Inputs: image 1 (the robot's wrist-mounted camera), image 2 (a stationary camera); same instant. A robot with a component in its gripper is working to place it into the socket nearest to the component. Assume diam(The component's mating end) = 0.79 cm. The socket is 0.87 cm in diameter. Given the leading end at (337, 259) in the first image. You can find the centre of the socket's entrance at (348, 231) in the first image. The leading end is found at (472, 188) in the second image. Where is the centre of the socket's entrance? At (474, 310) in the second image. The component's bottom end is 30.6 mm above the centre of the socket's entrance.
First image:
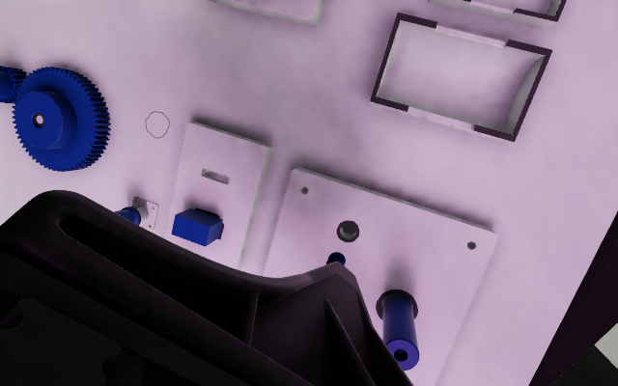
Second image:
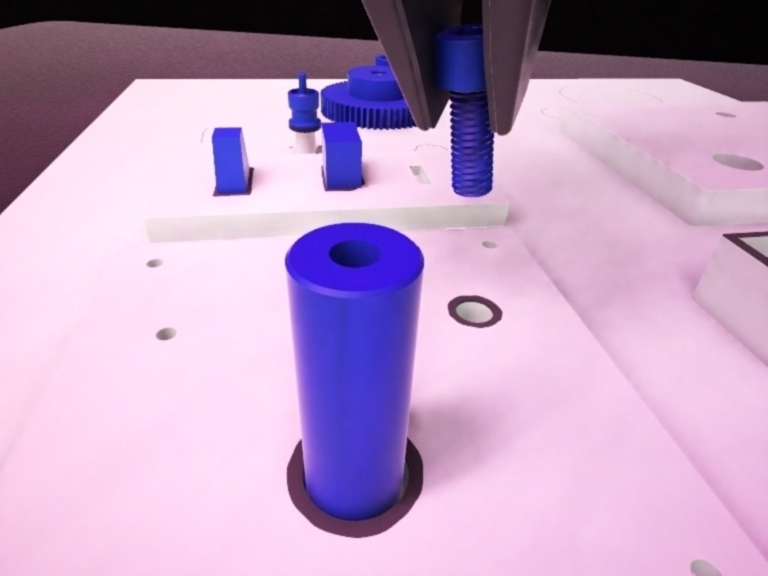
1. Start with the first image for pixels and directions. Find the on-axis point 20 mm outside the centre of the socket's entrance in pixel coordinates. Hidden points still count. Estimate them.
(343, 243)

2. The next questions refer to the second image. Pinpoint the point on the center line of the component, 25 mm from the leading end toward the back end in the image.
(472, 49)

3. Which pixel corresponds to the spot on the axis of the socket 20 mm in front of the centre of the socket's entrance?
(488, 235)

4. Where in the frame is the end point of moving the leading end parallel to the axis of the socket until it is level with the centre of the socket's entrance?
(453, 310)

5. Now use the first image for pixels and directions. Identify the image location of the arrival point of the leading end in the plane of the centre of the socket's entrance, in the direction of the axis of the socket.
(344, 239)

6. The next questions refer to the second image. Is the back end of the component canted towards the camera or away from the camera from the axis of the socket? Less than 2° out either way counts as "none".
Towards

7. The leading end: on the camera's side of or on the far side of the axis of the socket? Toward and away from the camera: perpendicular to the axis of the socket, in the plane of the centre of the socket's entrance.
Camera's side

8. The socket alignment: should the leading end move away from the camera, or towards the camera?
Away

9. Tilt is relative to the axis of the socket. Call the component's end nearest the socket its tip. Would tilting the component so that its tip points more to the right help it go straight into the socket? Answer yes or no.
no

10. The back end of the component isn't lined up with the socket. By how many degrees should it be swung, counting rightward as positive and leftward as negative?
+7°

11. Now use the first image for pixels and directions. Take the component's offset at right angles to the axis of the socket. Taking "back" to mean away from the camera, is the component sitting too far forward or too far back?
too far back

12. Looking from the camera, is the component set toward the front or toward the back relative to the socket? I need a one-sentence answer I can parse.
It is set toward the back.
